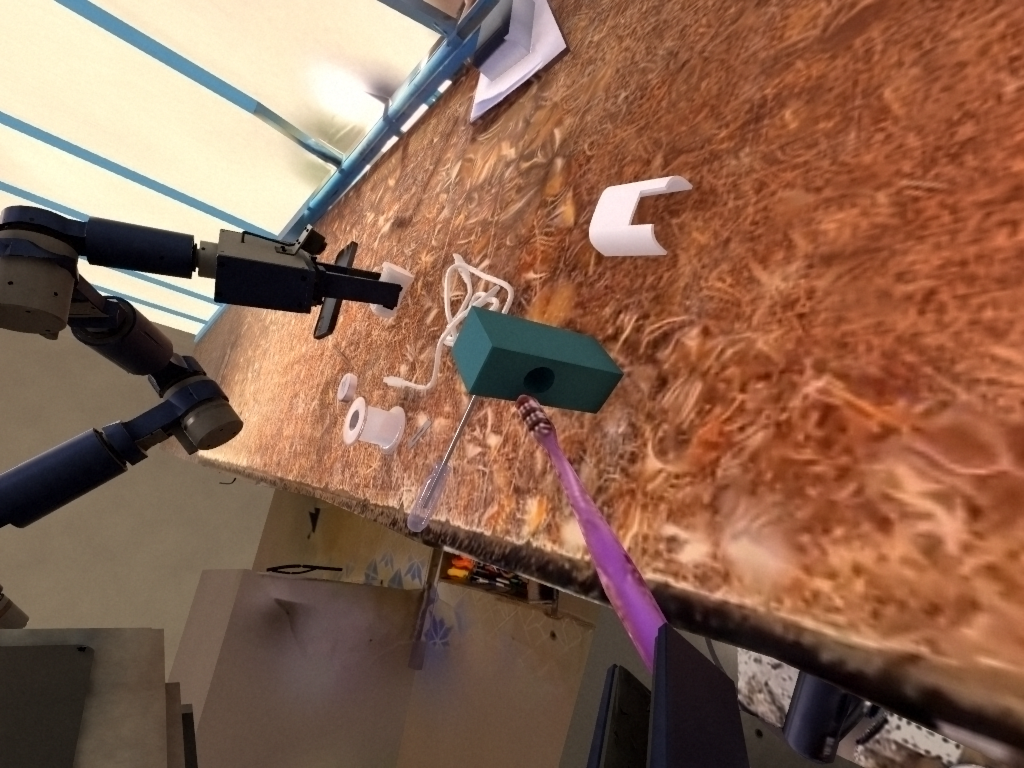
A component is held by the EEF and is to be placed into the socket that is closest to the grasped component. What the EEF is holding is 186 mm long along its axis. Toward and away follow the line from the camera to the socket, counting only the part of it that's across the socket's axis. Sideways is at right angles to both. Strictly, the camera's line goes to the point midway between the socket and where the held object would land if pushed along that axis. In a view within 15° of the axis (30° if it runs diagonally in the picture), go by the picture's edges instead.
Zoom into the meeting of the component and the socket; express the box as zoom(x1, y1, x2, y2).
zoom(430, 320, 580, 470)
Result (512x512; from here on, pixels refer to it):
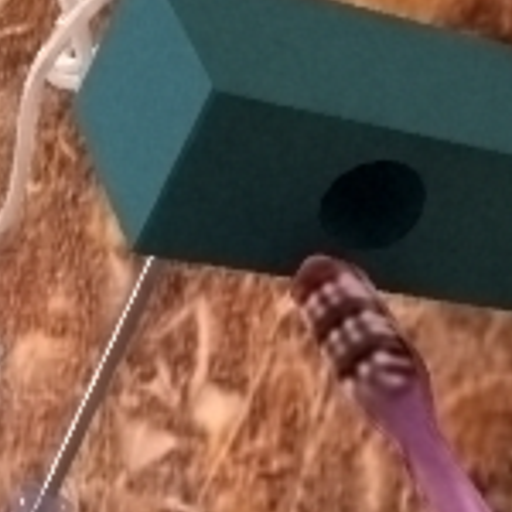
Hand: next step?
Move the component 12.0 mm right. Then push it straight in.
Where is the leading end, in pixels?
[320, 269]
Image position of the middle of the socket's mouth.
[372, 207]
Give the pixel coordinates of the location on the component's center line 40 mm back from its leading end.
[420, 450]
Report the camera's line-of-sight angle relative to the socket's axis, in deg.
46°
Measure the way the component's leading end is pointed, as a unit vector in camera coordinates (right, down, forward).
[-0.33, -0.61, 0.72]
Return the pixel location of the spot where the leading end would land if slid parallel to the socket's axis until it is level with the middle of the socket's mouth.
[309, 250]
